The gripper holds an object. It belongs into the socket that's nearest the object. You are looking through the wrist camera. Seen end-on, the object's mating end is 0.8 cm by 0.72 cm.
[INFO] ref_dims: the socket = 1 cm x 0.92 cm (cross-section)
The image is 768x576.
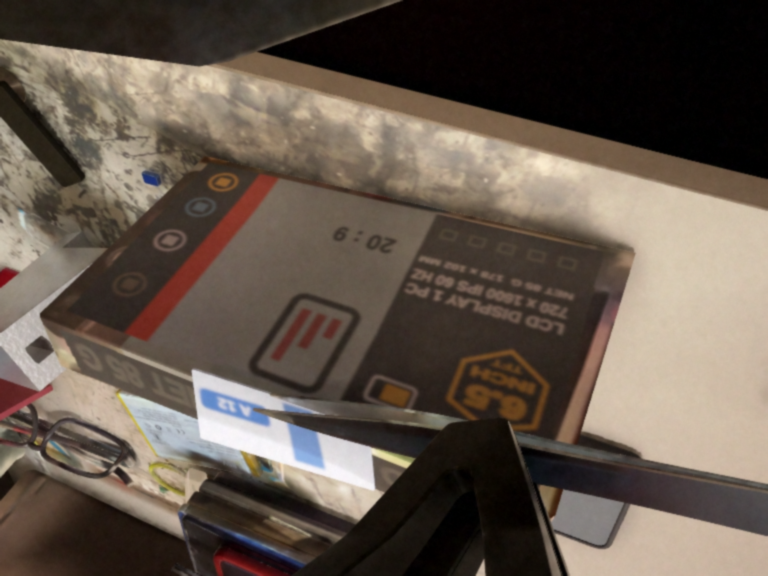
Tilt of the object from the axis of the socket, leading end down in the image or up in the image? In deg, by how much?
down, 1°
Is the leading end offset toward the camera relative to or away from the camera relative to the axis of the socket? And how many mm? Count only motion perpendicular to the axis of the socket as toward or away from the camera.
away, 3.8 mm
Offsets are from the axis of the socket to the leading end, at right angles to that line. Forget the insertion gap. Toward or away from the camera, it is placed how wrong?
Too far away from the camera
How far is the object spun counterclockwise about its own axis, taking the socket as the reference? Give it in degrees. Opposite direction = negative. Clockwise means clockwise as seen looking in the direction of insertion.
-6
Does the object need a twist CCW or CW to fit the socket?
It needs a 6° twist CCW.
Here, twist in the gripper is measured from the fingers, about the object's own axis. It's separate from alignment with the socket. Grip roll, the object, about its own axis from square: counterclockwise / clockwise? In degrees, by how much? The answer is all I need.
clockwise, 6°
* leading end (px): (262, 401)
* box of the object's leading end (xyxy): [252, 392, 271, 411]
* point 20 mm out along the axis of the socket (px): (59, 353)
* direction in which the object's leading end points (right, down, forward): [-0.73, -0.02, 0.68]
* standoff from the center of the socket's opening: 151.1 mm
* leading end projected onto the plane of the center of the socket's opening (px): (49, 350)
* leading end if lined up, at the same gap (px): (251, 400)
